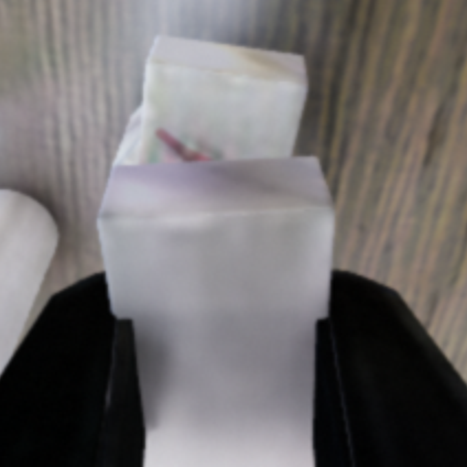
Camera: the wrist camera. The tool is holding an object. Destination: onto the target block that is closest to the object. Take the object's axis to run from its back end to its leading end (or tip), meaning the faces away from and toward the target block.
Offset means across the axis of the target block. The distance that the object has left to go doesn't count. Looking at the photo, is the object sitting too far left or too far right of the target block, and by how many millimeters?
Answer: Too far right, 4.6 mm

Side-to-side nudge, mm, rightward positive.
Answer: -4.6 mm

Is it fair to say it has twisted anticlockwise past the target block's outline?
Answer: Yes

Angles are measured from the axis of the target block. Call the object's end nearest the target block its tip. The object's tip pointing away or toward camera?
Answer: away

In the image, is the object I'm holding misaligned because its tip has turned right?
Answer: No

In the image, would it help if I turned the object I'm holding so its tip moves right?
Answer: Yes

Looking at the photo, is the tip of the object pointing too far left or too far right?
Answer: It's pointing too far left.

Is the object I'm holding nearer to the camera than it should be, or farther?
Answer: It's farther than it should be.
